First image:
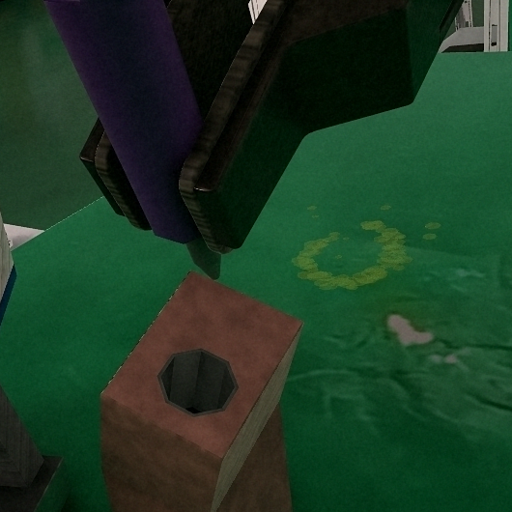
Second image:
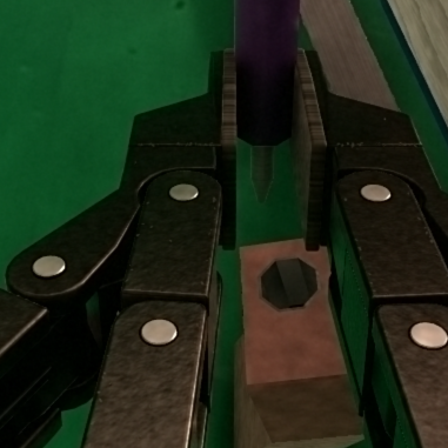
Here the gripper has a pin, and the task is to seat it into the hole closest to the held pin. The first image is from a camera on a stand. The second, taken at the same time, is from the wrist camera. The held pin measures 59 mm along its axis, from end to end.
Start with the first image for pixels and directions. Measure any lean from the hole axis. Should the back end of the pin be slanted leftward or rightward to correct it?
It should be slanted rightward.
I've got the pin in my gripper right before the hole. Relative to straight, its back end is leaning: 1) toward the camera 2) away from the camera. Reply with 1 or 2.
1
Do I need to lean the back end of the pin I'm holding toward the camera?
No.
